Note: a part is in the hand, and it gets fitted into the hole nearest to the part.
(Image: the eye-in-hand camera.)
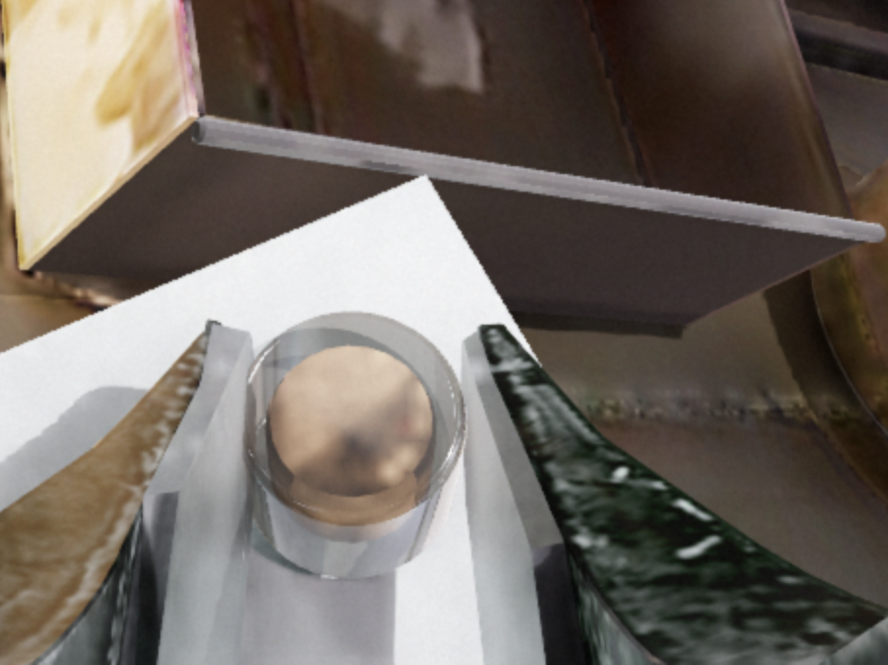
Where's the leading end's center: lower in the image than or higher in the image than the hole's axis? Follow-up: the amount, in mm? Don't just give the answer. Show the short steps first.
Leading end at (349, 473), hole at (329, 446)
Gap along the axis ≈ 3.7 mm
Pushed straight in, it lands at (343, 481)
Its miss has a component of 33.8 px down in the image
Scale that way ≈ 8.44 px/mm
Offset = 33.8 / 8.44 = 4.0 mm
So: Lower, 4.0 mm

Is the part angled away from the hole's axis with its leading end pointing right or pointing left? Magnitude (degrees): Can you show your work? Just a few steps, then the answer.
Leading end at (349, 473)
10 mm back along its center line: (350, 436)
If it were straight, that would be at (368, 449)
The difference has a component of 16.7 px left
At about 8.97 px/mm, that's 16.7 / 8.97 = 1.9 mm
Its tail end leans asin(1.9 / 10) = 11° that way, so its leading end points right
So: Right, 11 degrees

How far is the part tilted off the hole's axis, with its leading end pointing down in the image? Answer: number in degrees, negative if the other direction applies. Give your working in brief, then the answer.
Leading end at (349, 473)
10 mm back along its center line: (350, 436)
If it were straight, that would be at (368, 449)
The difference has a component of 12.6 px up in the image
At about 9.07 px/mm, that's 12.6 / 9.07 = 1.4 mm
Its tail end leans asin(1.4 / 10) = 8° that way, so its leading end points down in the image
So: 8
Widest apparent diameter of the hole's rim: 255 px
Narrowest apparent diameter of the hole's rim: 241 px
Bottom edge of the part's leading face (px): (350, 580)
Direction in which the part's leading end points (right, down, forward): [-0.01, 0.62, 0.78]
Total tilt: 13 degrees
